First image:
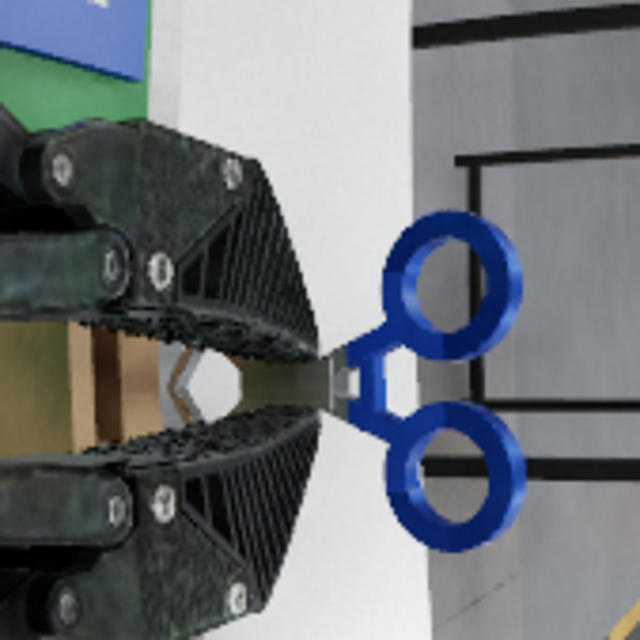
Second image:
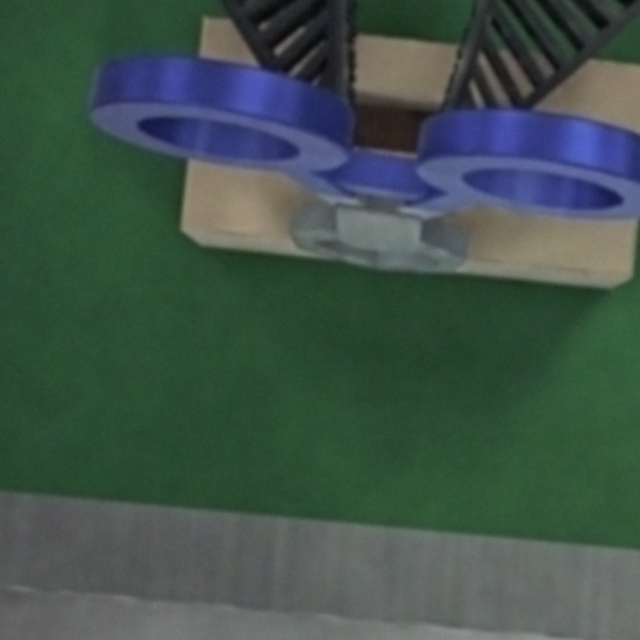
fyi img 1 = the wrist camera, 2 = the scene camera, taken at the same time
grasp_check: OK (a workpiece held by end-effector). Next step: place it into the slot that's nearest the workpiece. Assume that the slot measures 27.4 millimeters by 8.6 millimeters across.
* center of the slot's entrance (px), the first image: (106, 375)
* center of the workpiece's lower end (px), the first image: (172, 387)
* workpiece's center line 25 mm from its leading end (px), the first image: (261, 385)
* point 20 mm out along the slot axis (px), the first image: (184, 373)
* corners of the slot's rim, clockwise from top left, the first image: (90, 306), (118, 306), (123, 442), (96, 446)
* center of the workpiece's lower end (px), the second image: (378, 255)
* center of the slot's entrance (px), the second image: (418, 122)
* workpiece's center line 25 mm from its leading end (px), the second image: (380, 219)
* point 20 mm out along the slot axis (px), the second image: (419, 103)
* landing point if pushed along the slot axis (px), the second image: (378, 256)
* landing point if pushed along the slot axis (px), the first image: (163, 387)

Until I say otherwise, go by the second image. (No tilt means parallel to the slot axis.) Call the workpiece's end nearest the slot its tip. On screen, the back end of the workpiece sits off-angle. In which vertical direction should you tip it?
Down

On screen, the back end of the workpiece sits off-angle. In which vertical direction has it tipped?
Up

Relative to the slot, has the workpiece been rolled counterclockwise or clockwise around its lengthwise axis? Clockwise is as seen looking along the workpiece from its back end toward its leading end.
clockwise

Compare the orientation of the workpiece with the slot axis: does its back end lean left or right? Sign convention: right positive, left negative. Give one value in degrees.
+1

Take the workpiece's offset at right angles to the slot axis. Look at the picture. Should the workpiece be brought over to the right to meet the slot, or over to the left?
right

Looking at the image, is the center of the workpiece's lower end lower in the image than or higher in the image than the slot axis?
lower

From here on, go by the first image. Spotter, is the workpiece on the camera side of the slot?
No

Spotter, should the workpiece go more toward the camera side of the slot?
Yes

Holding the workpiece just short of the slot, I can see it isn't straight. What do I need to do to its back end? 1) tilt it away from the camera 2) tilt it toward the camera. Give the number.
1

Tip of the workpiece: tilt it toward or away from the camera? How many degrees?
Toward, 6°

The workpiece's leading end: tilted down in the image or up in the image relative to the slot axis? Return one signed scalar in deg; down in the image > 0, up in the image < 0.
0

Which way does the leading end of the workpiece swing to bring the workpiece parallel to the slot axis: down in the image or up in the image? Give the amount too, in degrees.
0°
